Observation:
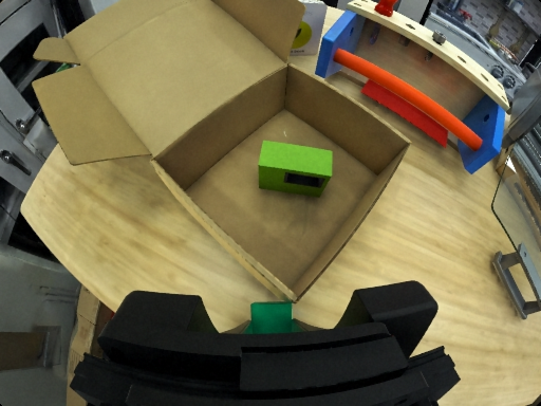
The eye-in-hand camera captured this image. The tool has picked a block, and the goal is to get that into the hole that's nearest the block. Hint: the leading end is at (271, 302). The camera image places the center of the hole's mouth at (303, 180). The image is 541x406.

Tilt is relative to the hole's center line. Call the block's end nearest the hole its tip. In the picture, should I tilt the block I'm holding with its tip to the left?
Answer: No
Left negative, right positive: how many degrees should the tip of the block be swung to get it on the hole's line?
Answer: 9°
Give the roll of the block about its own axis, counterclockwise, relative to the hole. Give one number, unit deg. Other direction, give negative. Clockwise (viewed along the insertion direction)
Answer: 9
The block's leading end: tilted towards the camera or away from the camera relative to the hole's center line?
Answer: Towards
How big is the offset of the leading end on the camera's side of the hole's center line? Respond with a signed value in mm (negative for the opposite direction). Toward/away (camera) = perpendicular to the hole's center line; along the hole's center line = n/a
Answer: 7.7
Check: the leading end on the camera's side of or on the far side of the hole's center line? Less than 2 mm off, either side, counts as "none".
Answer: Camera's side
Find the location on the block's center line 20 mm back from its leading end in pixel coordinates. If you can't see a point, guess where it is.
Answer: (272, 329)
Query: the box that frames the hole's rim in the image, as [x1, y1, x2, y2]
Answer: [286, 173, 322, 186]
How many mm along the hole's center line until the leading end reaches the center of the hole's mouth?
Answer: 104.8 mm
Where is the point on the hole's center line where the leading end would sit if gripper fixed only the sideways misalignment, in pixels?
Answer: (289, 304)
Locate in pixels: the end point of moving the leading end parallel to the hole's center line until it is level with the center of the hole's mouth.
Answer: (289, 174)
